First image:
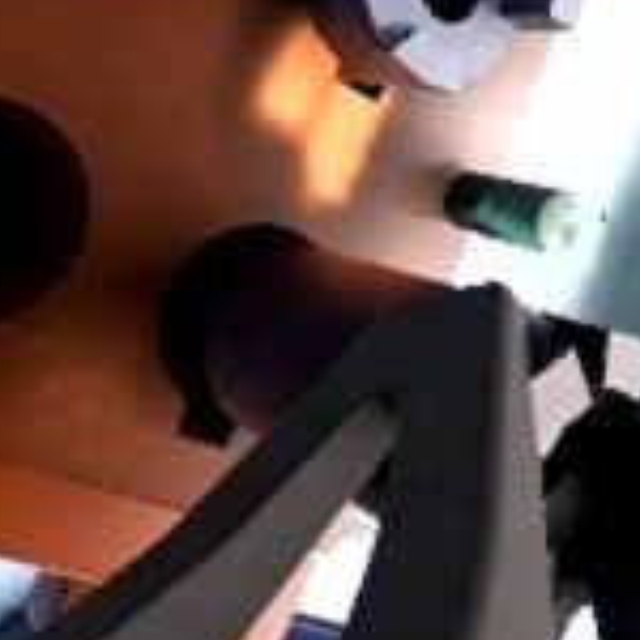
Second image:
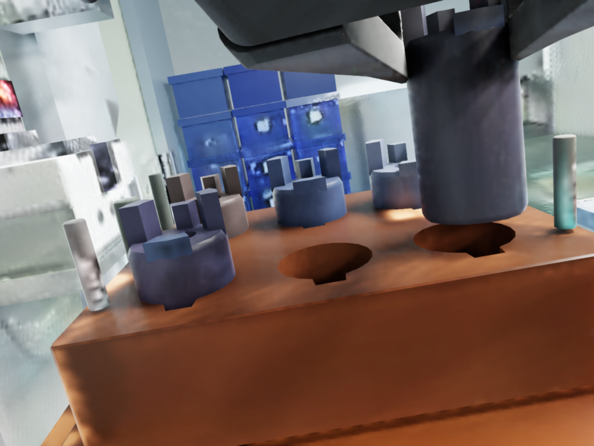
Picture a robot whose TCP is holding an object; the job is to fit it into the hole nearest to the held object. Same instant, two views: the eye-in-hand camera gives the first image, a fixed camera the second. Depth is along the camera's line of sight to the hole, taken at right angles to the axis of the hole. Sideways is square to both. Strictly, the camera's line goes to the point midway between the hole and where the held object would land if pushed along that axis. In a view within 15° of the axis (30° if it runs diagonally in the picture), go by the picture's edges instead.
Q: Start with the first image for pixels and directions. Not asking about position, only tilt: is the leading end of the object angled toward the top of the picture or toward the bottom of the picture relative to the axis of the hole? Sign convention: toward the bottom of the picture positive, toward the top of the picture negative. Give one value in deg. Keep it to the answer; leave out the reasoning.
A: 2
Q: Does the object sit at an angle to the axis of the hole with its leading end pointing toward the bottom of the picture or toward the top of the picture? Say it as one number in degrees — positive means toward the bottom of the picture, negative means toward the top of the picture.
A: 2
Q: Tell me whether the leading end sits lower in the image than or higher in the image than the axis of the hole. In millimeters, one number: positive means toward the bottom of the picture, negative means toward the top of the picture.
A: -2.6
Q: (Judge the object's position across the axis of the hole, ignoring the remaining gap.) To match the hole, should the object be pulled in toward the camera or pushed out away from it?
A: Pulled in
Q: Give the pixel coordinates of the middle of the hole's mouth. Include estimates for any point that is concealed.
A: (249, 336)
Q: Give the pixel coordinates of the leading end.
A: (295, 342)
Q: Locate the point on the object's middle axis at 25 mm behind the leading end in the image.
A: (390, 386)
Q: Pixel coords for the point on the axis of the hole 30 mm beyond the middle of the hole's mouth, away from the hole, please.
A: (352, 399)
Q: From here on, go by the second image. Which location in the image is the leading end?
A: (473, 212)
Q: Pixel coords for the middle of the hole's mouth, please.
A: (466, 237)
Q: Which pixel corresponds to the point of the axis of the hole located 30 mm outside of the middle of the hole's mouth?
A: (459, 137)
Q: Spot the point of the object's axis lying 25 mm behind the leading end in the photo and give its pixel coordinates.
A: (465, 128)
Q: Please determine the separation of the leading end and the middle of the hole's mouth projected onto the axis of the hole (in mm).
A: 6.6
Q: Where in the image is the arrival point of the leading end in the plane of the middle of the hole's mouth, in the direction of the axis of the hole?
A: (474, 233)
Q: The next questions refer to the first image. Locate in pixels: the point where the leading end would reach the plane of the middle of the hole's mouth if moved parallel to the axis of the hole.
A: (275, 330)
